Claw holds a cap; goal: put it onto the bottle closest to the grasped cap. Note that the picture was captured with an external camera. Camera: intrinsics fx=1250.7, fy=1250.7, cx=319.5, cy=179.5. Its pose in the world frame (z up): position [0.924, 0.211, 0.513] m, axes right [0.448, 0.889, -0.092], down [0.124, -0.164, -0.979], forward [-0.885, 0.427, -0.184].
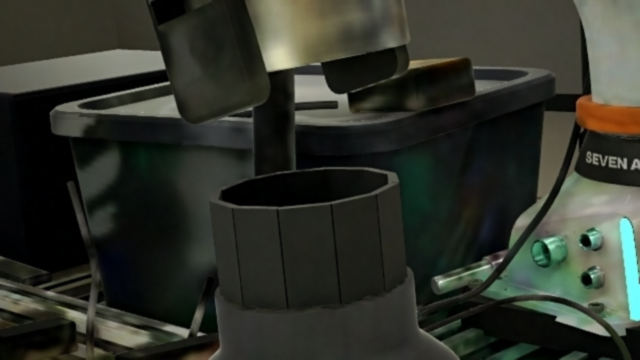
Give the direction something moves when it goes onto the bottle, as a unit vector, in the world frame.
[0.00, 0.00, -1.00]
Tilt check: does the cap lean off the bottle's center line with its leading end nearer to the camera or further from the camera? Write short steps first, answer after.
If it were straight, the cap would be seen about 85° from end-on
It's seen about 89° from end-on
Its top leans 89 - 85 = 4° further from the camera, so its leading end points nearer to the camera
Answer: nearer
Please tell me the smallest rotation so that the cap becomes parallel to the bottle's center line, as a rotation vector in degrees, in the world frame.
[-3, 6, 0]
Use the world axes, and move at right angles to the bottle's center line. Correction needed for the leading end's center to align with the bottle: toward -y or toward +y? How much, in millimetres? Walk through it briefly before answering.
Move to the right ≈ -1.7 mm, along [0.43, 0.91, 0.00]
Move further from the camera ≈ 2.6 mm, along [-0.91, 0.43, 0.00]
y: -1.7 × 0.91 + 2.6 × 0.43 = -0.4 mm
Answer: -y, 0.4 mm
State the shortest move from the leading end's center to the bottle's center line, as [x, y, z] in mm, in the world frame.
[-3.0, -0.4, 0.0]
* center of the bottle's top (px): (304, 185)
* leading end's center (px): (299, 63)
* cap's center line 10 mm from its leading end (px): (291, 18)
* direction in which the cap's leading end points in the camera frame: [0.19, 0.98, 0.12]
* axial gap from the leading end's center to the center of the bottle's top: 28.1 mm
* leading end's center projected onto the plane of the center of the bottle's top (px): (311, 187)
